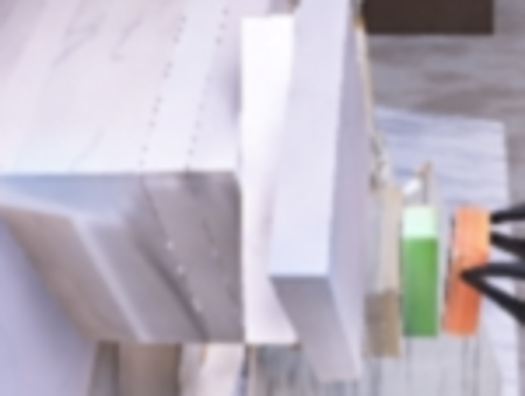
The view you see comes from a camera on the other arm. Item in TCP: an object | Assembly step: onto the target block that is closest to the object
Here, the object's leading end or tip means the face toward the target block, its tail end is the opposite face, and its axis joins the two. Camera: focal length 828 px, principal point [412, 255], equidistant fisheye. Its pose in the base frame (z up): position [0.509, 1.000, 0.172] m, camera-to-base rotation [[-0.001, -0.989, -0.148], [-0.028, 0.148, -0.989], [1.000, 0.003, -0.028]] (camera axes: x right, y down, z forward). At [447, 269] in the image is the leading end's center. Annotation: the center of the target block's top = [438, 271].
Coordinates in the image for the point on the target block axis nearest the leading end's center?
[448, 271]

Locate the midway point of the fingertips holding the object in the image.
[463, 247]

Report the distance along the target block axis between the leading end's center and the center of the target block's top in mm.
Can't tell exactly at this size: roughly 0 to 51 mm. A closer look would help.

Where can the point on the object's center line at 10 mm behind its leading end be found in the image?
[459, 271]

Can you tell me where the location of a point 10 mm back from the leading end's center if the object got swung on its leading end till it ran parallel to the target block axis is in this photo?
[459, 270]

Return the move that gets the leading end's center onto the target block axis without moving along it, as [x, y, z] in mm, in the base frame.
[4.2, 32.4, 0.0]

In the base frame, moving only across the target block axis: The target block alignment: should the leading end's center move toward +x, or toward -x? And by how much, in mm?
Hard to tell from this view: somewhere between 6 mm -x and 6 mm +x. A closer look or another angle would help.

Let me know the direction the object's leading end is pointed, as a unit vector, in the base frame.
[0.10, -0.01, -0.99]

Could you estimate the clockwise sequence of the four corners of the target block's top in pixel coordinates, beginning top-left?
[438, 204], [438, 236], [438, 338], [438, 301]

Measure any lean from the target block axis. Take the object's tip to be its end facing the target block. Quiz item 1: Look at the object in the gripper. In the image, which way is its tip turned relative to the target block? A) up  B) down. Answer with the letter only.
A

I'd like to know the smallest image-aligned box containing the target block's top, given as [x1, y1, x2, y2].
[438, 204, 438, 338]

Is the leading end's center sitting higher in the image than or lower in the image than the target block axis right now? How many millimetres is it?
Unclear from this view: probably between 4 mm higher and 8 mm lower. A closer look or another angle would help.
